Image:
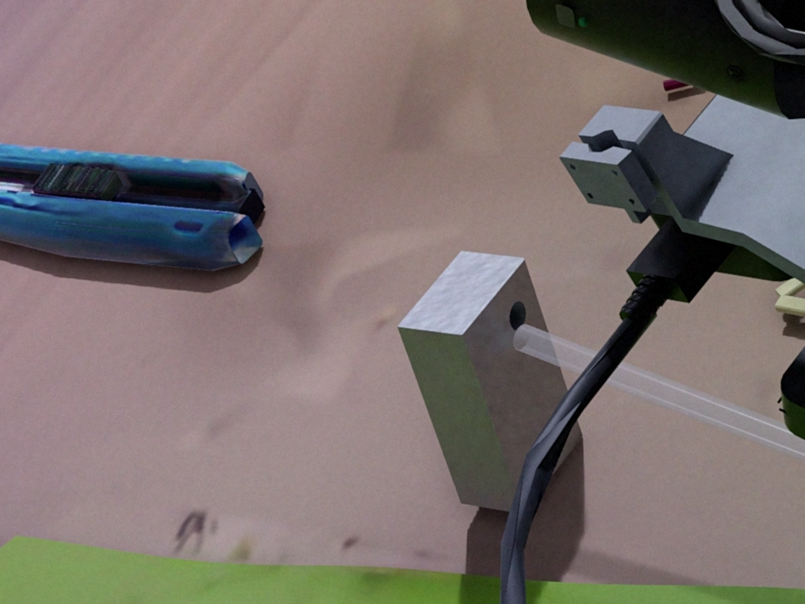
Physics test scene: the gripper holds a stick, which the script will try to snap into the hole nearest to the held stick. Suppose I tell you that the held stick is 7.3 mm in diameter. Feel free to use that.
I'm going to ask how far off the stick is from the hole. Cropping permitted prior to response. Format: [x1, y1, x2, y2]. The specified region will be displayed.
[480, 280, 590, 390]
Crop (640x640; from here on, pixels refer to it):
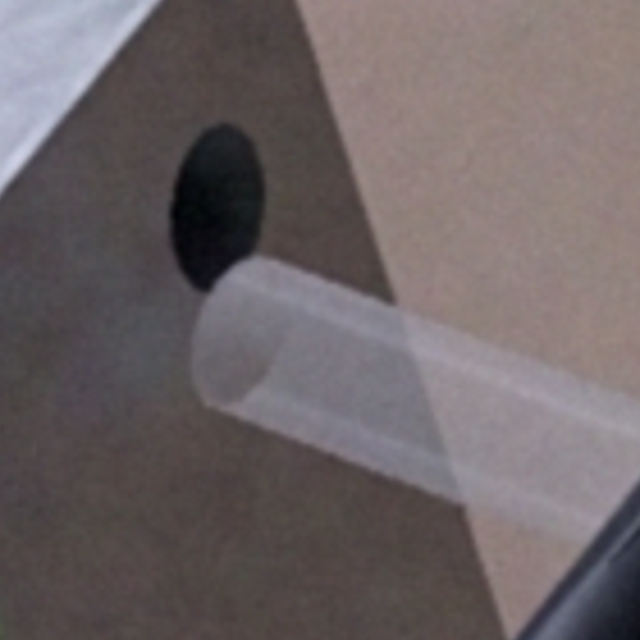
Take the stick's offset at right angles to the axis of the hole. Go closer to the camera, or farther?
Farther.
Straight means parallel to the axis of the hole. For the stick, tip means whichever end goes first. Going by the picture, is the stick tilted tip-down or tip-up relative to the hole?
tip-up
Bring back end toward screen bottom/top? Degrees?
Toward screen top, 11°
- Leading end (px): (240, 332)
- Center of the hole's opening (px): (217, 208)
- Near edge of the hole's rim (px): (170, 202)
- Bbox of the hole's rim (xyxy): [169, 122, 265, 294]
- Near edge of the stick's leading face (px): (195, 326)
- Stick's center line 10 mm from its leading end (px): (407, 397)
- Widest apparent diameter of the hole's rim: 172 px
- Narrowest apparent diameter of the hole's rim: 94 px
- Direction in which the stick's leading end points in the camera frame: [-0.75, -0.29, 0.59]
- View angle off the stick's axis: 56°
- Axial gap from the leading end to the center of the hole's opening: 3.4 mm
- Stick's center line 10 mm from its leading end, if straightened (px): (419, 355)
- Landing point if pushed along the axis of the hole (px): (179, 324)
